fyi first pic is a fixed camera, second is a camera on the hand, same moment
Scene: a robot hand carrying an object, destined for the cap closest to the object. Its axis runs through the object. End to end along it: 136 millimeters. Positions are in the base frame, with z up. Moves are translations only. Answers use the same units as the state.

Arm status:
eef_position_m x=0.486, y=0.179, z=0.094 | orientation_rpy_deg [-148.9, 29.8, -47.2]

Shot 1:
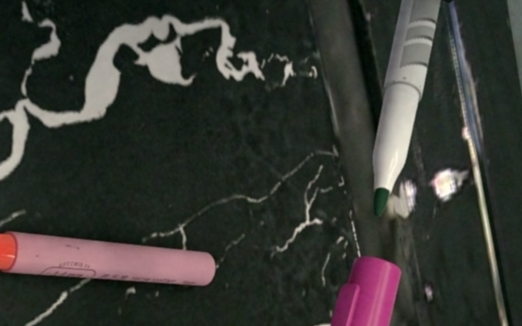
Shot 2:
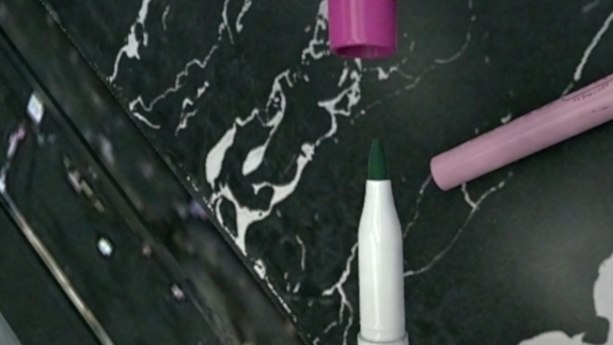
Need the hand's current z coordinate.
0.094 m
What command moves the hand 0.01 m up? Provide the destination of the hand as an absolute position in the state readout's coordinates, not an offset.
x=0.486, y=0.179, z=0.104
